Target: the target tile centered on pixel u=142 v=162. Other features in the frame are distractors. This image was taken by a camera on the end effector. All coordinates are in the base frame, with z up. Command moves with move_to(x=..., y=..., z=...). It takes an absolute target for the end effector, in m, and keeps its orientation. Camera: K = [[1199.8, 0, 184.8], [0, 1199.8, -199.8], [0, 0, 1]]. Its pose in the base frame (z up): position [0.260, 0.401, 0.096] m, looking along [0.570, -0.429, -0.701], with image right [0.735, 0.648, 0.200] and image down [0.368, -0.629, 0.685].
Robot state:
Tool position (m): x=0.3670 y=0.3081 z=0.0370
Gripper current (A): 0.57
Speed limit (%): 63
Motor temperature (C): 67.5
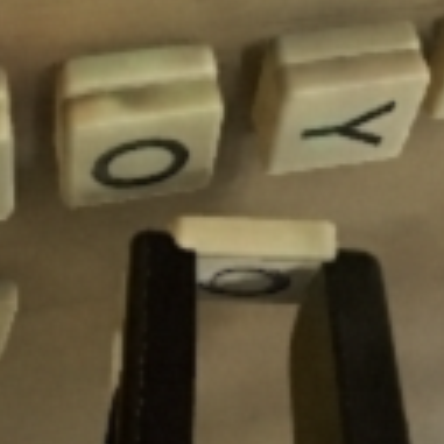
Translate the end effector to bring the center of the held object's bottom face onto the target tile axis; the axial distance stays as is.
move_to(x=0.3544, y=0.3061, z=0.0370)
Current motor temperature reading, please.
67.5 C
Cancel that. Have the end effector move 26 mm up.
move_to(x=0.3670, y=0.3081, z=0.0630)
